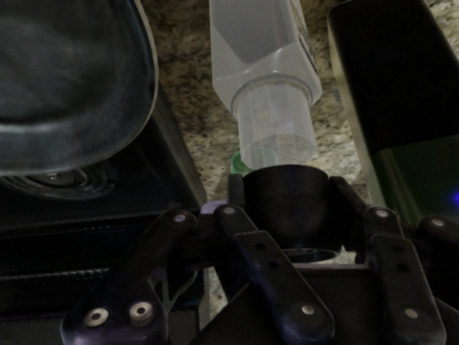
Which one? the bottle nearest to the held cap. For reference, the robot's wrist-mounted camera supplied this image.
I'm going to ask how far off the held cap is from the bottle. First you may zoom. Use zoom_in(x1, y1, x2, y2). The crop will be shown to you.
zoom_in(200, 120, 380, 300)
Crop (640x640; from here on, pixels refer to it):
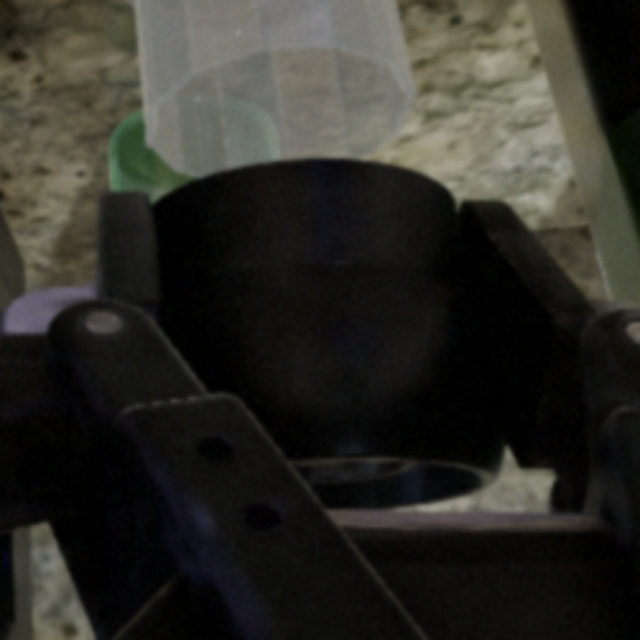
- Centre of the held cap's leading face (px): (294, 224)
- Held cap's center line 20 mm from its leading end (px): (305, 354)
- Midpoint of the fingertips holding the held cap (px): (297, 243)
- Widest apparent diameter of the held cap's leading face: 319 px
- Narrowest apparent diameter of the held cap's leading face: 117 px
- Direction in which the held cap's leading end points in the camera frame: [-0.01, -0.91, 0.40]
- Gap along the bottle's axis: 15.3 mm
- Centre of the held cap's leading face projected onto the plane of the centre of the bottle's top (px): (281, 136)

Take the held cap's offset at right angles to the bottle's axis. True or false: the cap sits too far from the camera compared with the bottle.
True

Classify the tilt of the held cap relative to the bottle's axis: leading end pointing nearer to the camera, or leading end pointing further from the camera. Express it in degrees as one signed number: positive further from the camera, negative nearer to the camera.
-4

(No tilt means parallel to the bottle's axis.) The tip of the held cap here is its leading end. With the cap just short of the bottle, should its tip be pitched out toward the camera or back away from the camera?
Back away from the camera

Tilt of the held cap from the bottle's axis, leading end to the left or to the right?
Right
